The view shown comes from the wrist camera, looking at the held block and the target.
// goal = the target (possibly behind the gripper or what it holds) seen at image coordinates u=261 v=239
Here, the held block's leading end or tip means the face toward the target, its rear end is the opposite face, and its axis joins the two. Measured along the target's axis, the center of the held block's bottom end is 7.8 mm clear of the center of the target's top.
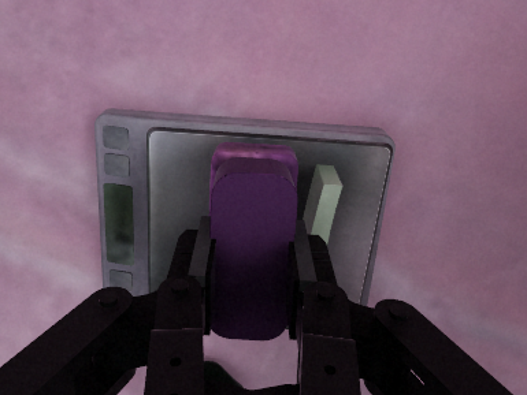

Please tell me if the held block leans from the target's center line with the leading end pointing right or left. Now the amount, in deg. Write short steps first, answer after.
Leading end at (251, 216)
30 mm back along its center line: (251, 247)
If it were straight, that would be at (252, 259)
The difference has a component of 0.3 px left
At about 2.82 px/mm, that's 0.3 / 2.82 = 0.1 mm
Its rear end leans asin(0.1 / 30) = 0° that way
=> 0°
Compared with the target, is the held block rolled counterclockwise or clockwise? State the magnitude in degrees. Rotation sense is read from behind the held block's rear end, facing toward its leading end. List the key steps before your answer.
Across its leading end, its midline runs from (212, 214) to (289, 218)
Matched to the target, that would run from (212, 213) to (289, 219)
So it's rolled about 1° counterclockwise
=> Counterclockwise, 1°
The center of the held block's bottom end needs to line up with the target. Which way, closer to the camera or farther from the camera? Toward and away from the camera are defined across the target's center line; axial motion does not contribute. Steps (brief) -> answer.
Leading end at (251, 216), target at (261, 239)
Gap along the axis ≈ 7.8 mm
Pushed straight on, it lands at (250, 207)
Its miss has a component of 33.1 px closer to the camera
Scale that way ≈ 1.99 px/mm
Offset = 33.1 / 1.99 = 16.6 mm
=> Farther
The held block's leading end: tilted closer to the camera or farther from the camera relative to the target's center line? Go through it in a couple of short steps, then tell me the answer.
Leading end at (251, 216)
30 mm back along its center line: (251, 247)
If it were straight, that would be at (252, 259)
The difference has a component of 11.8 px closer to the camera
At about 2.39 px/mm, that's 11.8 / 2.39 = 4.9 mm
Its rear end leans asin(4.9 / 30) = 9° that way, so its leading end points farther from the camera
=> Farther
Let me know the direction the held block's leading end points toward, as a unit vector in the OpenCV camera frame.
[0.03, -0.18, 0.98]
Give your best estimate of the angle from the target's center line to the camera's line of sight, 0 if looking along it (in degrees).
33°
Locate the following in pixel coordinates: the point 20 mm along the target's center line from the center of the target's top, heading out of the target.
(263, 267)
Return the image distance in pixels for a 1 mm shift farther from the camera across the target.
1.9
